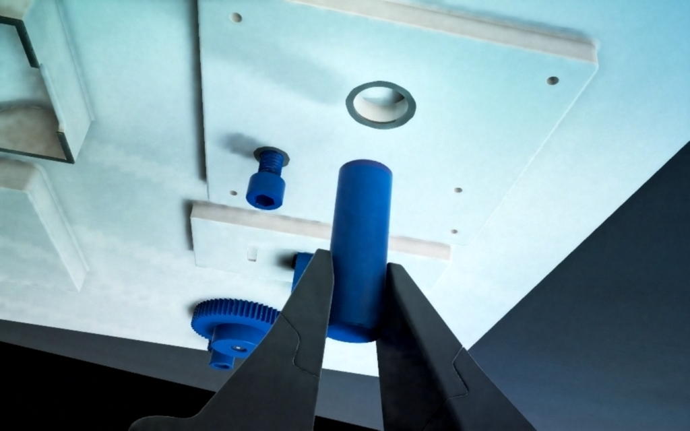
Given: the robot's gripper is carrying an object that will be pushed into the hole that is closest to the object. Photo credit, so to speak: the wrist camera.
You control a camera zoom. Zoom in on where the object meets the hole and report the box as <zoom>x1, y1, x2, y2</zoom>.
<zoom>180, 0, 590, 410</zoom>
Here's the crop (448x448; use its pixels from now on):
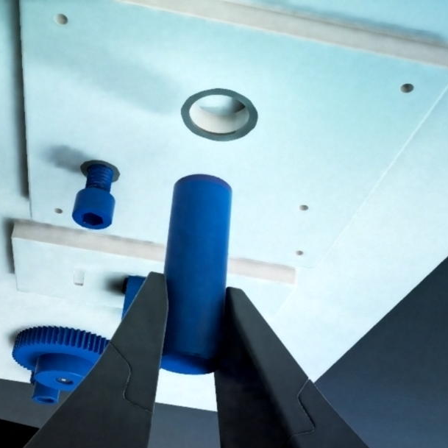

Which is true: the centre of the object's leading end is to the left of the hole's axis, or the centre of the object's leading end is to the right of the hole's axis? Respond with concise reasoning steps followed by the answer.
Leading end at (203,189), hole at (219,115)
Gap along the axis ≈ 23.6 mm
Pushed straight in, it lands at (210,122)
Its miss has a component of 8.3 px to the left
Scale that way ≈ 3.49 px/mm
Offset = 8.3 / 3.49 = 2.4 mm
So: Left

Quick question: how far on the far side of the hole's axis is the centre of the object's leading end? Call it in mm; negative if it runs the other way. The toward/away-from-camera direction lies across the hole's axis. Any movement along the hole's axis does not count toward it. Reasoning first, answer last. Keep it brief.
Leading end at (203,189), hole at (219,115)
Gap along the axis ≈ 23.6 mm
Pushed straight in, it lands at (210,122)
Its miss has a component of 7.8 px further from the camera
Scale that way ≈ 2.33 px/mm
Offset = 7.8 / 2.33 = 3.3 mm
So: 3.3

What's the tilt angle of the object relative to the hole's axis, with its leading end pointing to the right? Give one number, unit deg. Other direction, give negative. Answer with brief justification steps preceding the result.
Leading end at (203,189)
30 mm back along its center line: (193,290)
If it were straight, that would be at (192,287)
The difference has a component of 0.7 px to the right
At about 4.02 px/mm, that's 0.7 / 4.02 = 0.2 mm
Its tail end leans asin(0.2 / 30) = 0° that way
So: 0

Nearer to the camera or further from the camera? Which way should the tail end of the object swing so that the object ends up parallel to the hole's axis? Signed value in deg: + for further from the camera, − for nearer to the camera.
-3

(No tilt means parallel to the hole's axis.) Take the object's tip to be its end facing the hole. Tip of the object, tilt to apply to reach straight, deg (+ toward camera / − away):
-3°

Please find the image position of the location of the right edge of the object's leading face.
(232,192)

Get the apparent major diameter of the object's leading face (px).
59 px

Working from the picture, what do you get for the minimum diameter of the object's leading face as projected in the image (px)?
32 px

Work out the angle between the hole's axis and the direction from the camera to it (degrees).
49°

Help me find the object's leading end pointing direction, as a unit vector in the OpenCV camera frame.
[0.10, -0.87, 0.48]

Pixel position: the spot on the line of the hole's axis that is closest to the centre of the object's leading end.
(212,183)
